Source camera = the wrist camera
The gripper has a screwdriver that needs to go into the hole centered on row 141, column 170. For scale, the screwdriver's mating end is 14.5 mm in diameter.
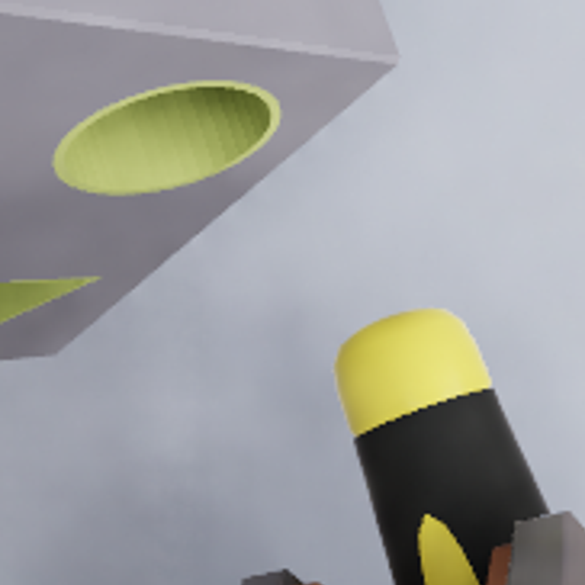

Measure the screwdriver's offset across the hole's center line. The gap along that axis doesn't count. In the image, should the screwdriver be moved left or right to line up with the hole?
Left
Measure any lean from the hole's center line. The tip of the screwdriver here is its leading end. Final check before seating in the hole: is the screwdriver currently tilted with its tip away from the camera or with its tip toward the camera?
It is tilted with its tip 3.6° toward the camera.
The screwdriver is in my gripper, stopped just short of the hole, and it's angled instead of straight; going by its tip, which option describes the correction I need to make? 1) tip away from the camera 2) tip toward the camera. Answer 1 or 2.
1
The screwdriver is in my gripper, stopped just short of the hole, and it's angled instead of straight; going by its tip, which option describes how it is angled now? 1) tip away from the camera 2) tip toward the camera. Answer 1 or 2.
2
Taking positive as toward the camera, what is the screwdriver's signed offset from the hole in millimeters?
-9.7 mm
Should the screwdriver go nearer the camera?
Yes
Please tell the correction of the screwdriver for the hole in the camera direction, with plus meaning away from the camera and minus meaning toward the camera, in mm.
-9.7 mm
